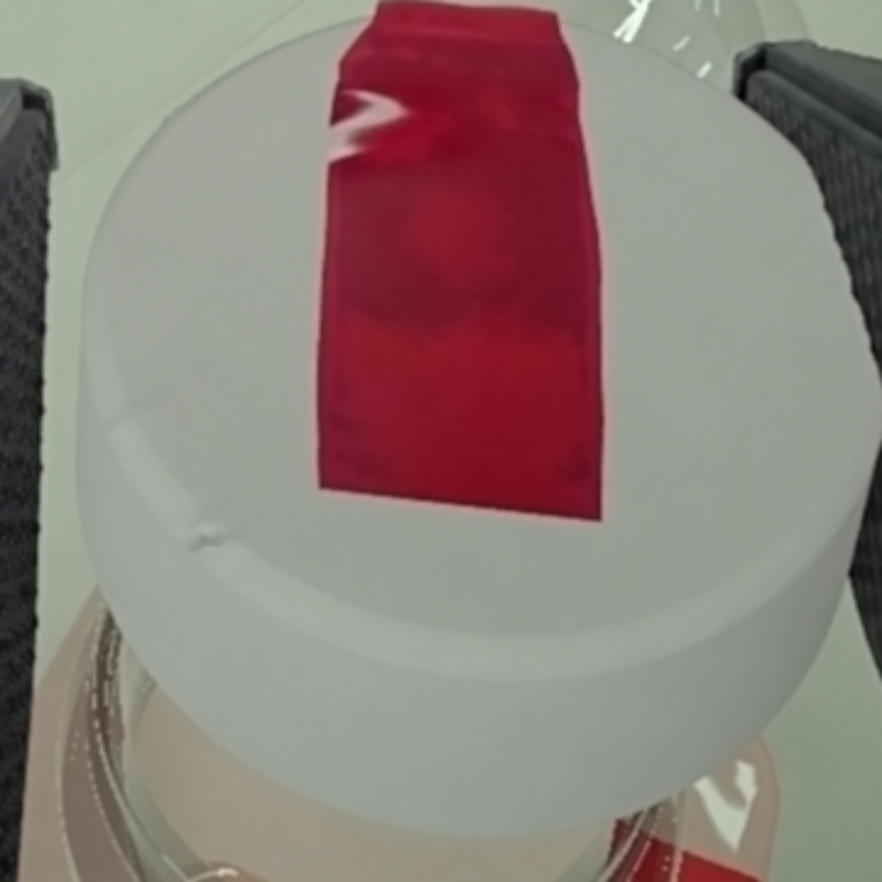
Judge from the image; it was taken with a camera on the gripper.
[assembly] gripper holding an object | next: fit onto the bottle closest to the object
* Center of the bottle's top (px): (379, 655)
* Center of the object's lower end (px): (460, 446)
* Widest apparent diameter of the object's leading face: 780 px
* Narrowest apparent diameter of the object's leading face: 677 px
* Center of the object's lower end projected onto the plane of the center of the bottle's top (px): (432, 665)
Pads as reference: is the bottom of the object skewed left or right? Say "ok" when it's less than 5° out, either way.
ok
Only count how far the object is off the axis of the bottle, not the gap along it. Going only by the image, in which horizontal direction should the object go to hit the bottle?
Leftward
